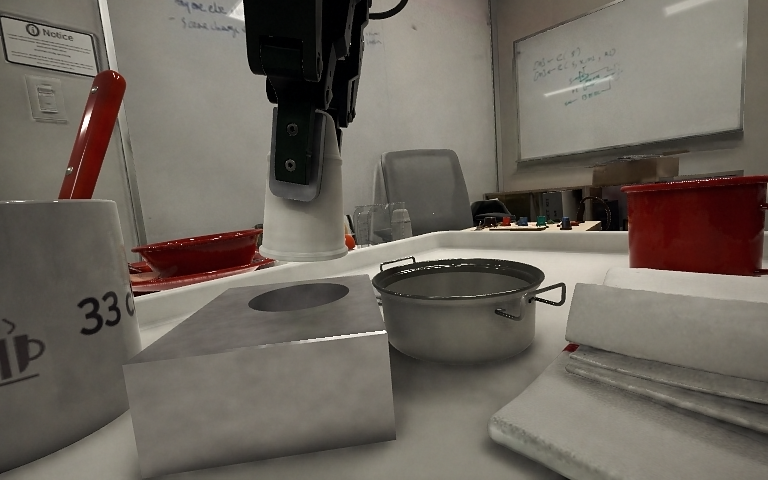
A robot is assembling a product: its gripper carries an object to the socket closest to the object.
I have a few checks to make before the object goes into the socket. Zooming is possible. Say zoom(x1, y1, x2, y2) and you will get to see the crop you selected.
zoom(190, 170, 380, 360)
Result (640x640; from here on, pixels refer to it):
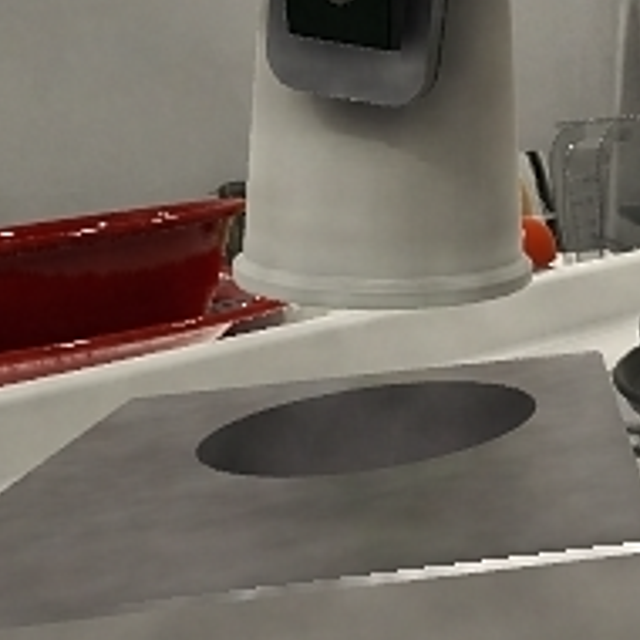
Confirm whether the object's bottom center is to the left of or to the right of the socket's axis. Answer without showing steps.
Right
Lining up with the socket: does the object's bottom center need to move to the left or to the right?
Left
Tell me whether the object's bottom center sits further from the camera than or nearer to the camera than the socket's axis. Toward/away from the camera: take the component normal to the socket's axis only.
Further
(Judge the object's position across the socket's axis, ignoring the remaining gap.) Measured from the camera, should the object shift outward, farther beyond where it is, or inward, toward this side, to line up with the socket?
Inward
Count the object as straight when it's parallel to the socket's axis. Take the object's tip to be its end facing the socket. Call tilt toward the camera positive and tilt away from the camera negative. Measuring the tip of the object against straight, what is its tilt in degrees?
-5°
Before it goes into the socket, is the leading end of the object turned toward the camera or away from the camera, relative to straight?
away
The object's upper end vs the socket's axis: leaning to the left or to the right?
Right
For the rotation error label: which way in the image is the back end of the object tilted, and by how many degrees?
Right, 6°
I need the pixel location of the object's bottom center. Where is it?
(386, 276)
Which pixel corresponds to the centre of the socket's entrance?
(371, 422)
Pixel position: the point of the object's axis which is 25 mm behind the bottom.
(388, 117)
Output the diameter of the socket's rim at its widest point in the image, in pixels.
344 px
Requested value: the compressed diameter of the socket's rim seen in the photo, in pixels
82 px
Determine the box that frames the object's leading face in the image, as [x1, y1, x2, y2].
[232, 248, 532, 311]
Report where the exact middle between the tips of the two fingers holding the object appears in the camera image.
(391, 91)
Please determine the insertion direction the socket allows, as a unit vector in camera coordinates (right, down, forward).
[0.08, 0.99, 0.11]
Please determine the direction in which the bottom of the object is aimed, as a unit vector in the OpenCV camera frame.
[-0.05, 0.98, 0.17]
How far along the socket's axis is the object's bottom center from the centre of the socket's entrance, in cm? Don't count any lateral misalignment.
2.07 cm
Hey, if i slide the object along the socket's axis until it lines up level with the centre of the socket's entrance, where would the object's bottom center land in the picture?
(400, 404)
